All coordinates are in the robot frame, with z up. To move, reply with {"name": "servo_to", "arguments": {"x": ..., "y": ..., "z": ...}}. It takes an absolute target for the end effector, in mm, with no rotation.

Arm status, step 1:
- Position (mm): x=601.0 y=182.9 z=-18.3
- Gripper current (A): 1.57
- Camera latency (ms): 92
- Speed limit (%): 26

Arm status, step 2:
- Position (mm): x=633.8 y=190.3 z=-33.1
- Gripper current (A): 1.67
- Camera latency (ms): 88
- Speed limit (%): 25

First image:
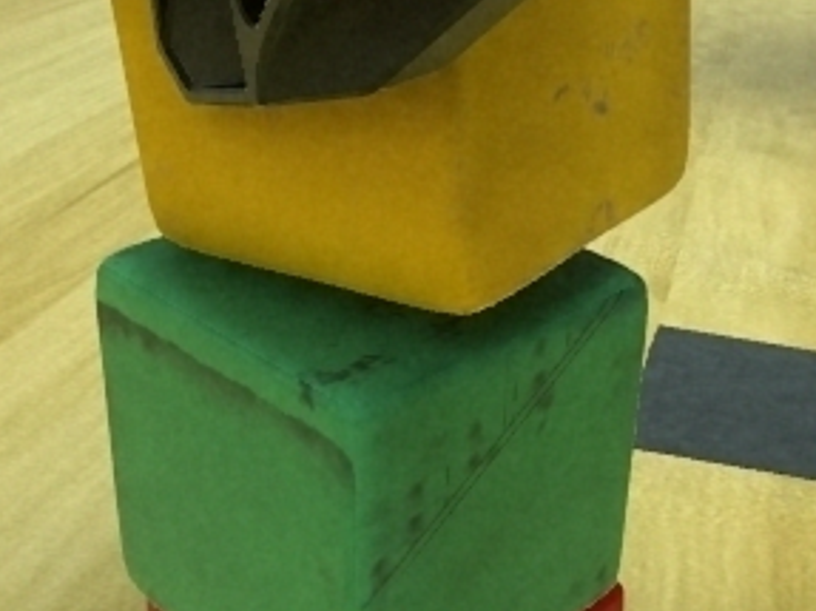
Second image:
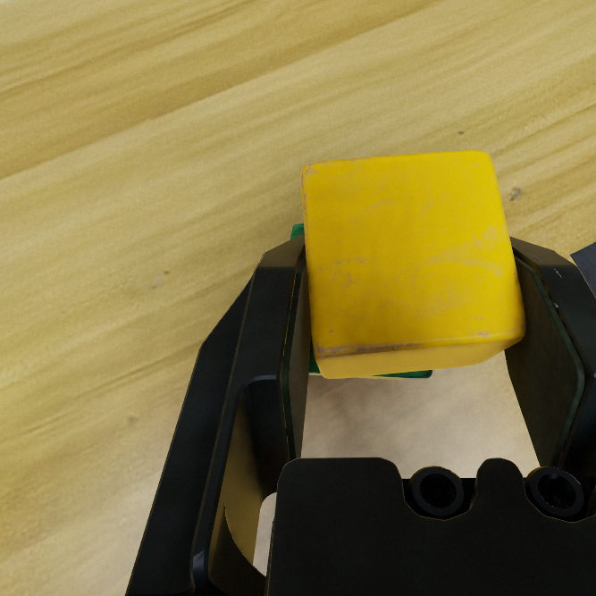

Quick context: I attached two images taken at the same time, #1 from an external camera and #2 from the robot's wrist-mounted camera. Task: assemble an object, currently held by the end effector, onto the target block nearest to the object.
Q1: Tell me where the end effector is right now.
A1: x=633.8 y=190.3 z=-33.1

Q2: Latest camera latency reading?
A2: 88 ms

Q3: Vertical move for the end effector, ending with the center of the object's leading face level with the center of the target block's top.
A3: {"name": "servo_to", "arguments": {"x": 633.8, "y": 190.3, "z": -36.1}}
